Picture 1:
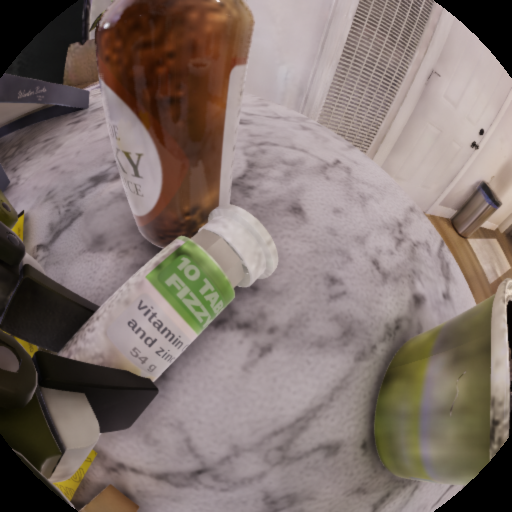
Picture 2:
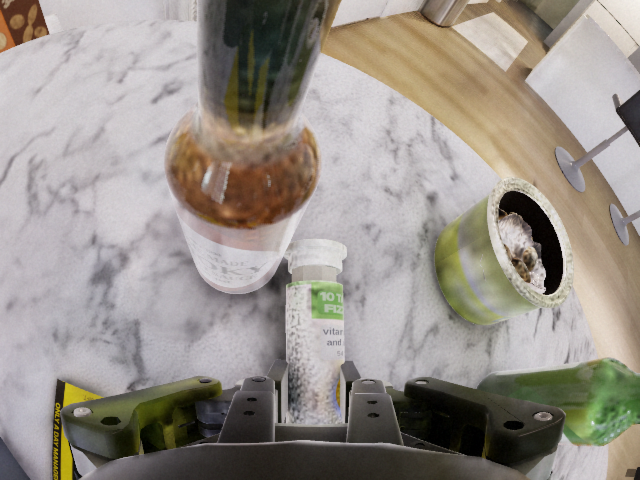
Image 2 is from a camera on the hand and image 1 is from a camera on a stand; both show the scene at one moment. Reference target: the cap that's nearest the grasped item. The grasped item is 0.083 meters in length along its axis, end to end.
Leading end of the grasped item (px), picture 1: (220, 255)
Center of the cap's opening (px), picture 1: (222, 259)
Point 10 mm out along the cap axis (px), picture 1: (203, 277)
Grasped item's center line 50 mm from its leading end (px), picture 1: (118, 352)
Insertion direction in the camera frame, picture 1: [0.62, -0.61, 0.49]
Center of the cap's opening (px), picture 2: (315, 271)
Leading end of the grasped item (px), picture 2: (314, 270)
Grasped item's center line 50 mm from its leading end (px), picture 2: (314, 368)
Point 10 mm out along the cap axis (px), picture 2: (315, 290)
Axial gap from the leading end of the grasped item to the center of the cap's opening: 0.2 mm
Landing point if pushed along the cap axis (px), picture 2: (314, 270)
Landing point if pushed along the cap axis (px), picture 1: (220, 254)
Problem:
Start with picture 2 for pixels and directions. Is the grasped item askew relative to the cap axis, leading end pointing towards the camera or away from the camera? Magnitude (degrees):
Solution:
Towards, 1 degree
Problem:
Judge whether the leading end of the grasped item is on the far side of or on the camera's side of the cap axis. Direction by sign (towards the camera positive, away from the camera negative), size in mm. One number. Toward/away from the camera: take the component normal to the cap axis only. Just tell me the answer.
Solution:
2.6
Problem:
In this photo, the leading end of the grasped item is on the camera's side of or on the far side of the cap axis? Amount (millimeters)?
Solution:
Camera's side, 2.6 mm
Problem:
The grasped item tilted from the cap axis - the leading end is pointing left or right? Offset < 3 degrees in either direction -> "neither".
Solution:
neither
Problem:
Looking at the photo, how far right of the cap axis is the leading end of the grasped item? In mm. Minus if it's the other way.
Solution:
-0.3
